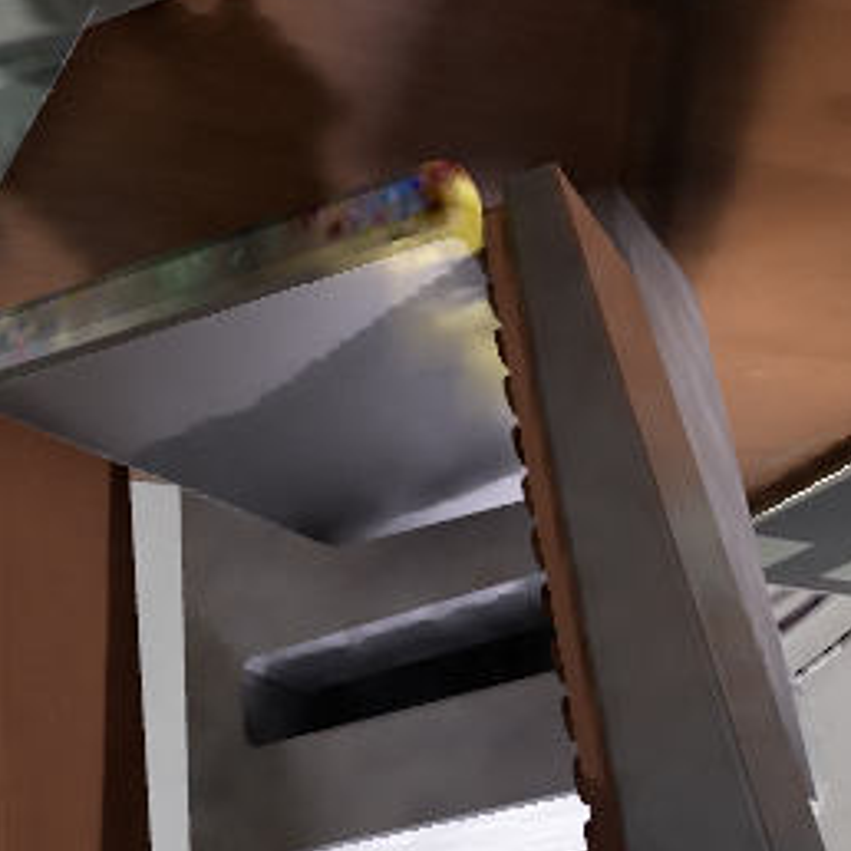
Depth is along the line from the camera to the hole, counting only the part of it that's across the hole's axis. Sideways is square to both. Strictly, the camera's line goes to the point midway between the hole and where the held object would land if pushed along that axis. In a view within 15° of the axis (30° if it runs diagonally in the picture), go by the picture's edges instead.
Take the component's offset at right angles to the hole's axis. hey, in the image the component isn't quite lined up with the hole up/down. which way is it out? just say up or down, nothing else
up

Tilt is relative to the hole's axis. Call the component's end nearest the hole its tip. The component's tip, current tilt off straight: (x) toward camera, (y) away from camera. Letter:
y

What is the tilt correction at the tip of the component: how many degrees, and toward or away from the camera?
9° toward the camera

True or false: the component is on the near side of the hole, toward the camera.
True

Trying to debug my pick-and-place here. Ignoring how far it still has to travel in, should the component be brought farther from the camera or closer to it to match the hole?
Farther
